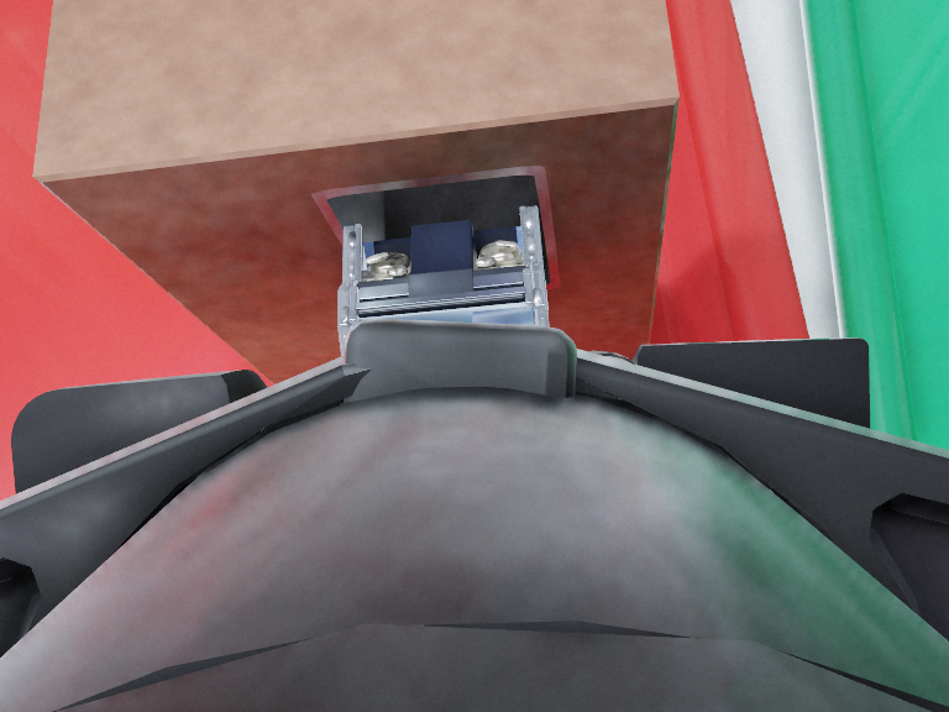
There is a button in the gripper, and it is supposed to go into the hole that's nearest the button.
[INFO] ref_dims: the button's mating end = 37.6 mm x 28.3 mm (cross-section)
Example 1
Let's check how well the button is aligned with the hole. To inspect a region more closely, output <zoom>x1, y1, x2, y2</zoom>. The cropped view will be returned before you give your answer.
<zoom>330, 50, 700, 420</zoom>
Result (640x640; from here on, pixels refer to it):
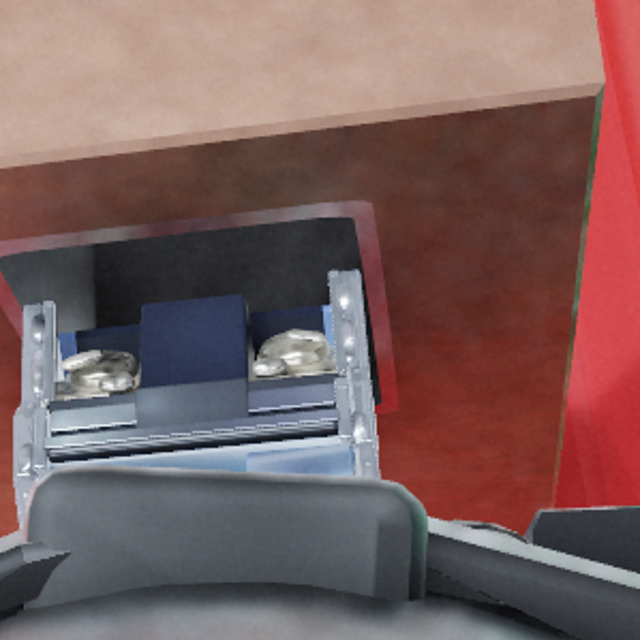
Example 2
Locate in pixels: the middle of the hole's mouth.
x=209, y=339
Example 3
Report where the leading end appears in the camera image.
x=213, y=369
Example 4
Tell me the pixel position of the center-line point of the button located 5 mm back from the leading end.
x=215, y=418
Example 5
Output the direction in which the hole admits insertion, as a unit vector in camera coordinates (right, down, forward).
[-0.05, -0.94, 0.33]
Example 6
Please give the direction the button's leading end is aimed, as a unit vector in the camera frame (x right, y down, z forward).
[-0.06, -0.92, 0.39]
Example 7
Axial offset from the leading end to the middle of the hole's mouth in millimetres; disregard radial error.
2.7 mm
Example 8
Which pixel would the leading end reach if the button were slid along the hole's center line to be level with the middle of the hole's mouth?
x=211, y=341
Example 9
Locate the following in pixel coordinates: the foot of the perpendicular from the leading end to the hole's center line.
x=210, y=366
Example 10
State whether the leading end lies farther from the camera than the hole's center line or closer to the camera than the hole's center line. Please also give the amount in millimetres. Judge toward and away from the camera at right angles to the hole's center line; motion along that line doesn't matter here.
0.5 mm farther
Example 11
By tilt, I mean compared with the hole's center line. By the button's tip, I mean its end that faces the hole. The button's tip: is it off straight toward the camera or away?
Away, by 4°.
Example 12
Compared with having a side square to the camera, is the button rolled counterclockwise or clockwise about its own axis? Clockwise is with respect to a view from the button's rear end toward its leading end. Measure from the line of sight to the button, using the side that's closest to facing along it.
counterclockwise
